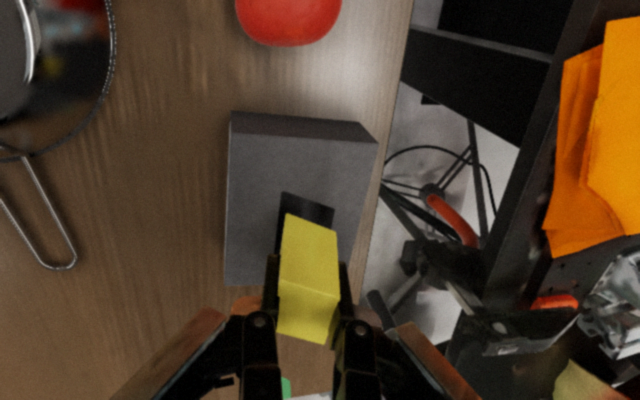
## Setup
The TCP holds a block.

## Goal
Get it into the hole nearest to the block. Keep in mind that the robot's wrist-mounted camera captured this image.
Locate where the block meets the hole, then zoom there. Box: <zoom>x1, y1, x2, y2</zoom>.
<zoom>230, 170, 450, 390</zoom>
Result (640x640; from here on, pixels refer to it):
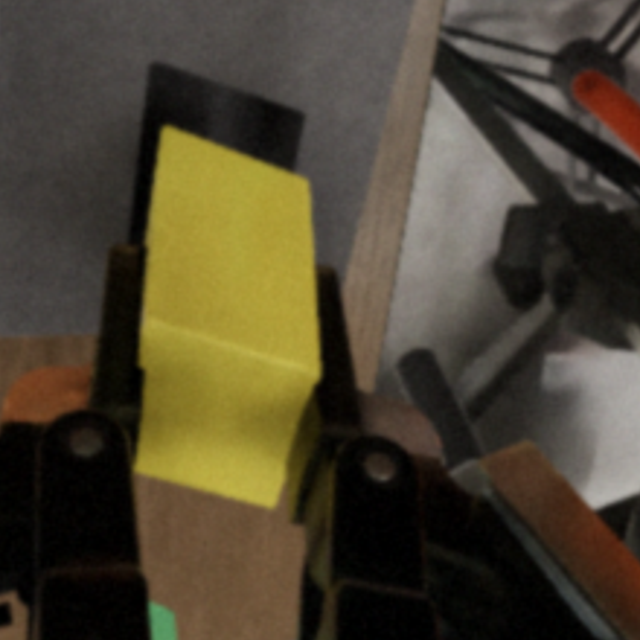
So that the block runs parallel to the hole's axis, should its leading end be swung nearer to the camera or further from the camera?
further
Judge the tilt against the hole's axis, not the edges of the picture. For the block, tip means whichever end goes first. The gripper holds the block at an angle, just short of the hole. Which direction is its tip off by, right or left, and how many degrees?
Right, 13 degrees
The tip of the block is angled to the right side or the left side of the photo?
It is angled to the right side.
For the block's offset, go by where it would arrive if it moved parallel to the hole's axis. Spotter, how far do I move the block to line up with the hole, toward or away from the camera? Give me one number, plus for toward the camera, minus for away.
+5 mm
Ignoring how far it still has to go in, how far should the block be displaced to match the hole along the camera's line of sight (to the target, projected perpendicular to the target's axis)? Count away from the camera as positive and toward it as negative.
-5 mm
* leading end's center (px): x=221, y=227
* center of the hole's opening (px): x=214, y=184
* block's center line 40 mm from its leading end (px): x=217, y=423
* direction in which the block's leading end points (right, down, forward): [-0.01, -0.65, 0.76]
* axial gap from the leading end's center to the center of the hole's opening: 6 mm
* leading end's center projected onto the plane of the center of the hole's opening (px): x=215, y=207
